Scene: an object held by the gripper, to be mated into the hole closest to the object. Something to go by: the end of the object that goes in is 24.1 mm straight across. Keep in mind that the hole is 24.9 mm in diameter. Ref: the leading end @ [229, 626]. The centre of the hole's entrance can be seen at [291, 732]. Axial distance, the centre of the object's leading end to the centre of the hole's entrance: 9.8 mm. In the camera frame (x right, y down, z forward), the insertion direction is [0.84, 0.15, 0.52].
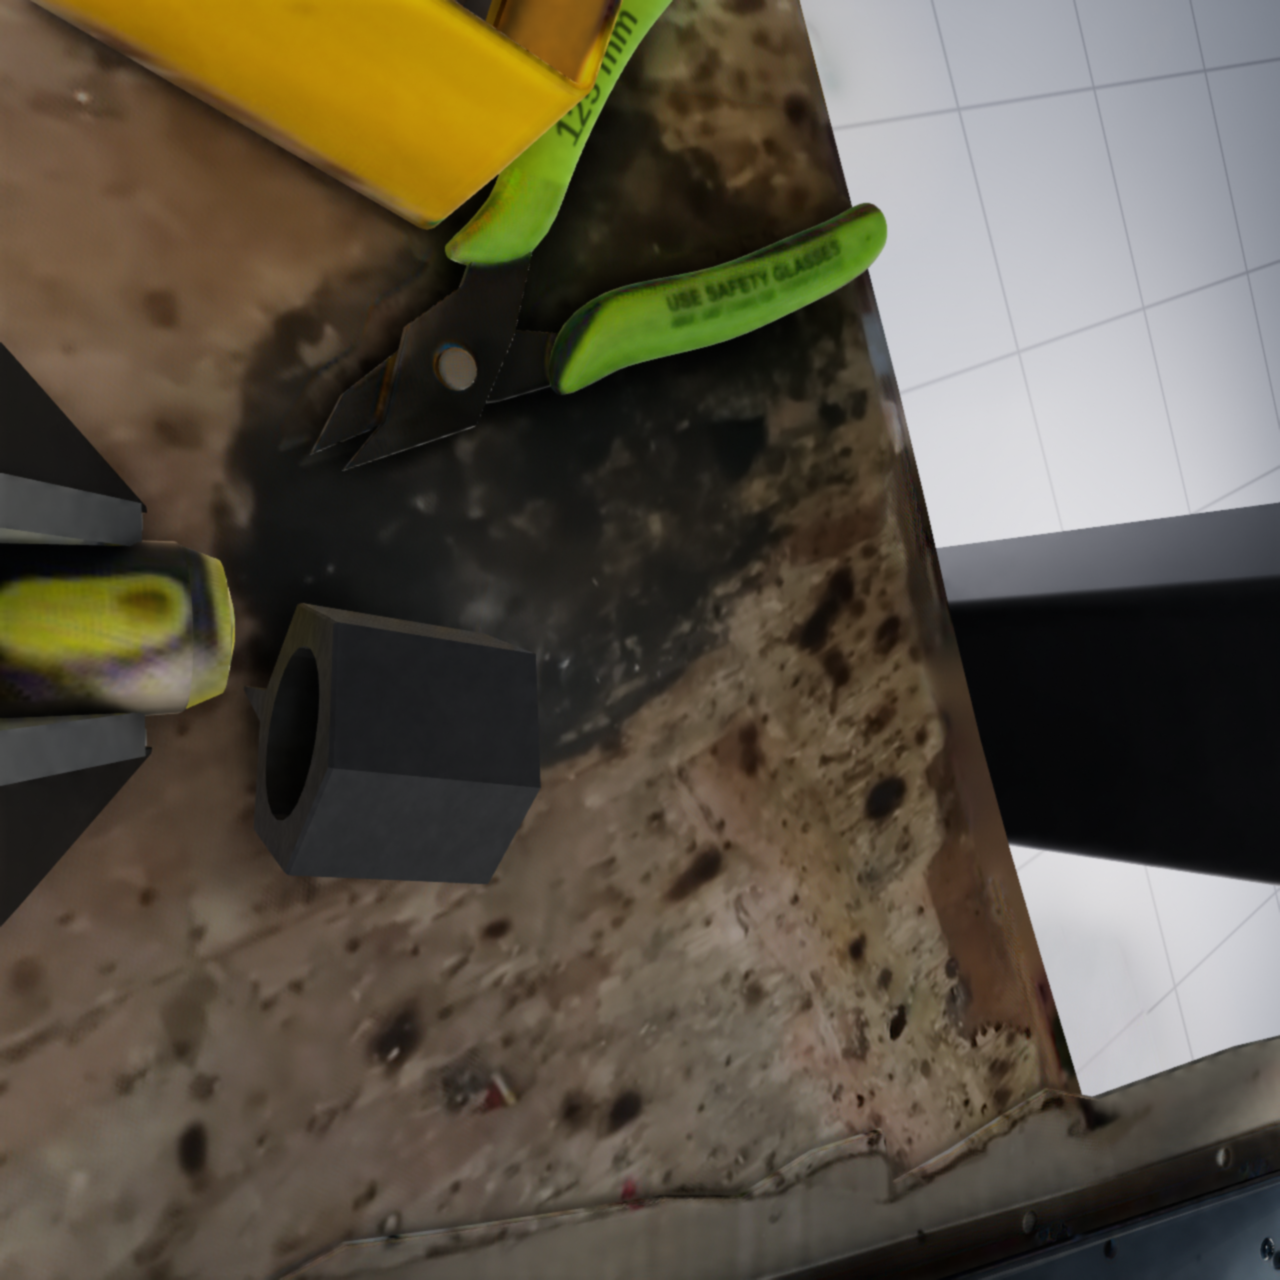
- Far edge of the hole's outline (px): [269, 726]
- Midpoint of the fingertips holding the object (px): [44, 631]
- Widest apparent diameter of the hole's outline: 177 px
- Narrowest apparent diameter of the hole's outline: 47 px
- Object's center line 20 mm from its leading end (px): [72, 629]
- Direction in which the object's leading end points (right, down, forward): [0.87, -0.03, 0.49]
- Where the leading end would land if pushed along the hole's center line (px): [299, 637]
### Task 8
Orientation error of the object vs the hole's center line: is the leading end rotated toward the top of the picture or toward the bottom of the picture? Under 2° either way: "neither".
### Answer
Up
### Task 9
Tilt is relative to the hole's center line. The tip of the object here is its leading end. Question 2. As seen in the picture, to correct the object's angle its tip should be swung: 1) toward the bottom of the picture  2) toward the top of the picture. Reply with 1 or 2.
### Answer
1
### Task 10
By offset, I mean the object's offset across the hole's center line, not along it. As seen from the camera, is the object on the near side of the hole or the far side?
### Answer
far
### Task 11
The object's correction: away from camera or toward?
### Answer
Toward the camera.
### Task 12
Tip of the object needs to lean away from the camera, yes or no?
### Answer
Yes
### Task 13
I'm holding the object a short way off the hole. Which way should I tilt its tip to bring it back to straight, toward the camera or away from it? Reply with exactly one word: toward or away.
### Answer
away
